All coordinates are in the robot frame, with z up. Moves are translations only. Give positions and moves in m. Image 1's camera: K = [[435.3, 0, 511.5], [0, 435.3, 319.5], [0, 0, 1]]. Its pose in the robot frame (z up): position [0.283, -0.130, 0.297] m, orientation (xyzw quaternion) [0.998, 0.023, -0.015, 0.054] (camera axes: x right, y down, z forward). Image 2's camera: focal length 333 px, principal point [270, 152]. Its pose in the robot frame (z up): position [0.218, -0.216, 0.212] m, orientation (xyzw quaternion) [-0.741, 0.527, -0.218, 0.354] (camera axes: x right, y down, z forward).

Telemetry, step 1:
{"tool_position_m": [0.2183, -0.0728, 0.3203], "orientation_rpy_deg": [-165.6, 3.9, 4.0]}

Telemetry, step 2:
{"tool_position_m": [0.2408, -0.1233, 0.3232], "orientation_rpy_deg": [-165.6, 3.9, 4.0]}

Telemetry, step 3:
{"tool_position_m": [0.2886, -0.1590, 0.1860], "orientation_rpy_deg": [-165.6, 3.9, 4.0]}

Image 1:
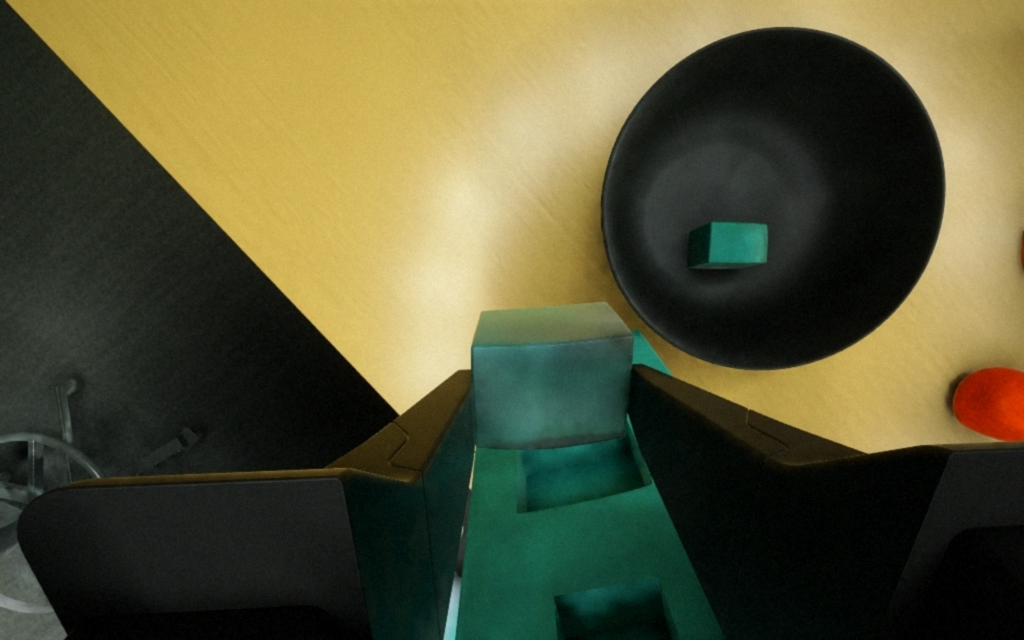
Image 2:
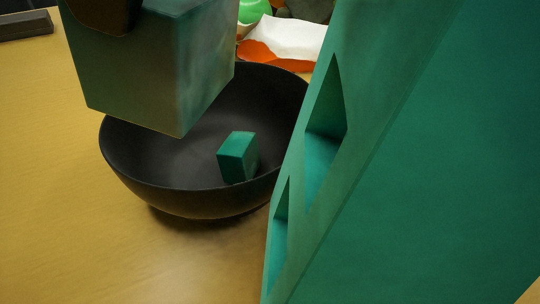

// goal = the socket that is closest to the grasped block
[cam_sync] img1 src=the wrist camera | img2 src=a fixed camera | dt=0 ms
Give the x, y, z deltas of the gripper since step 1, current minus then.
[0.0703, -0.0862, -0.1343]
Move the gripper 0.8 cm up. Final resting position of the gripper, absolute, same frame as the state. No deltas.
[0.2886, -0.1590, 0.1940]
